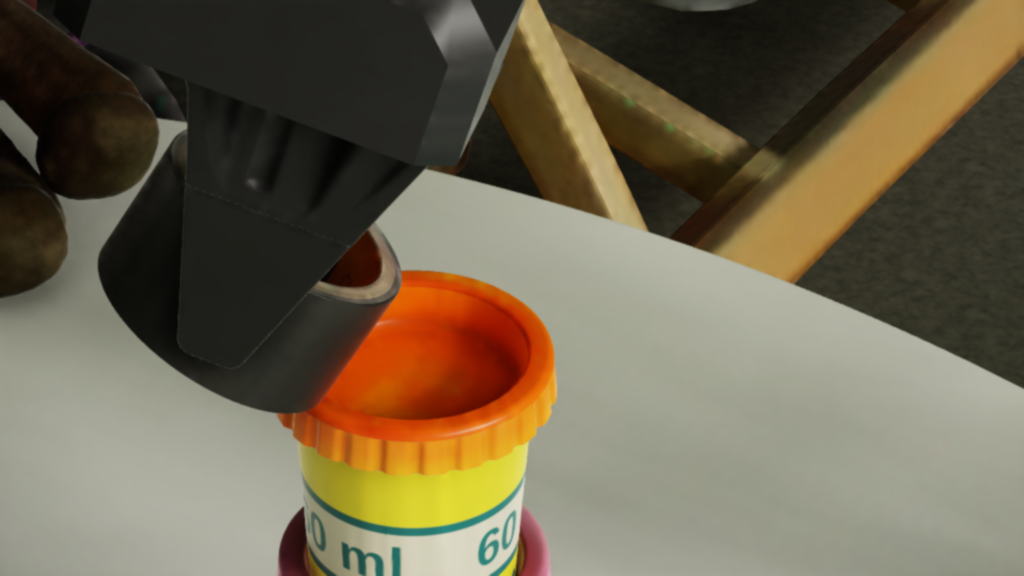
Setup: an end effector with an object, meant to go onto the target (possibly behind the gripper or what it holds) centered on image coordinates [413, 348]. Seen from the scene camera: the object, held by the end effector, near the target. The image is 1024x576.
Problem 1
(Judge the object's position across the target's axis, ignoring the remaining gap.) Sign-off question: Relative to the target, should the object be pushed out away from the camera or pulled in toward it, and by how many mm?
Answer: Out away from the camera, 9.0 mm
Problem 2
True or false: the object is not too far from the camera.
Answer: True
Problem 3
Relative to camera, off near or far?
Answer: Near
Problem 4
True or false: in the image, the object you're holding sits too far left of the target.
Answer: True
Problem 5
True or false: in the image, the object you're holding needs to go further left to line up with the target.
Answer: False
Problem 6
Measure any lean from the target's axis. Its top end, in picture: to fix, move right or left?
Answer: left
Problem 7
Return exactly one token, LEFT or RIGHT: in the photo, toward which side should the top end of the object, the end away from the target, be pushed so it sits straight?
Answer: LEFT
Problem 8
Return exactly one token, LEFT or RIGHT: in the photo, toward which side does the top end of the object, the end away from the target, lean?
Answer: RIGHT
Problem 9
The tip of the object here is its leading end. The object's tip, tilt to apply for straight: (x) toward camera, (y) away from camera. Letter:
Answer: y
